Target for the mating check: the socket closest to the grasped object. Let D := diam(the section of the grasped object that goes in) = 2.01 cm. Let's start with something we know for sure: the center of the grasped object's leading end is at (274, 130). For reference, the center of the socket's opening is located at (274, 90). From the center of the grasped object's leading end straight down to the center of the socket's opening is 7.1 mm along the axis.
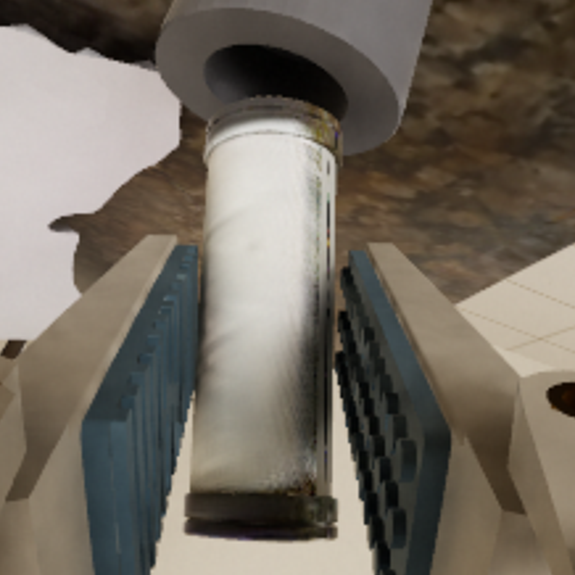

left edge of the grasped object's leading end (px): (207, 123)
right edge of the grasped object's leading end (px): (340, 138)
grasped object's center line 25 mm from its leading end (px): (268, 289)
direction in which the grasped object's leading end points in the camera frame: [0.02, -0.97, 0.23]
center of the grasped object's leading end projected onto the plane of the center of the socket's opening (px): (287, 92)
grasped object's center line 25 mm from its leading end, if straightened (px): (223, 283)
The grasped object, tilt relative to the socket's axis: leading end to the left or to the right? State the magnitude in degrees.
14 degrees left
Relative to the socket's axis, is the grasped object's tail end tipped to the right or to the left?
right
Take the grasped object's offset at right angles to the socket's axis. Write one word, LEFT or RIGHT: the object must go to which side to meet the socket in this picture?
LEFT
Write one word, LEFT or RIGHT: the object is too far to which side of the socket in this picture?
RIGHT
